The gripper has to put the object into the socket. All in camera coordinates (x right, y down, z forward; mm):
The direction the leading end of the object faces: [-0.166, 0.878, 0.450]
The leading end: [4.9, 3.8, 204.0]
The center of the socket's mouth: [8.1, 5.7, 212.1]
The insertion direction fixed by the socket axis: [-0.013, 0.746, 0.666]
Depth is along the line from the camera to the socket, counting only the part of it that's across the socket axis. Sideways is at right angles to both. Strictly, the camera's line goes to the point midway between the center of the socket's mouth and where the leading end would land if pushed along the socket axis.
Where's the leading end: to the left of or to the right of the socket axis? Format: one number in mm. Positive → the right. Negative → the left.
-3.0
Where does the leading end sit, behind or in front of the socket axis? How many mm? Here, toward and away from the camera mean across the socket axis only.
In front, 4.9 mm
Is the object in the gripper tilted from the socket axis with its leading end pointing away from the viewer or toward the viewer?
Toward
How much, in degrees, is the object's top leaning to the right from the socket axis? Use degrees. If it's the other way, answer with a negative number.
+8
